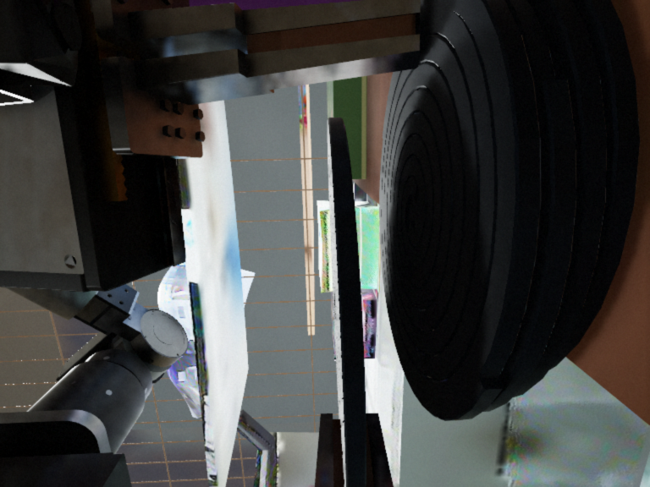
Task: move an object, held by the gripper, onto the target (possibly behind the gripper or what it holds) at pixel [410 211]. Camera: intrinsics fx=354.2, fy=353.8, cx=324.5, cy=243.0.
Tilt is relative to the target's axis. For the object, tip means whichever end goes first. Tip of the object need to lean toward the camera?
No
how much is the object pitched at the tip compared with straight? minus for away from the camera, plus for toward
+2°
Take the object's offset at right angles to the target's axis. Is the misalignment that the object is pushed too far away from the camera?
Yes
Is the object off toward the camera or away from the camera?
away from the camera
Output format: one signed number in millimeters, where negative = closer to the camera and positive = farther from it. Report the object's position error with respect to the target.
10
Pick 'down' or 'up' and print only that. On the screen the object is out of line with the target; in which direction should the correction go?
up
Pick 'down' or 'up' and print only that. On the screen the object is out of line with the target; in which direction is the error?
down
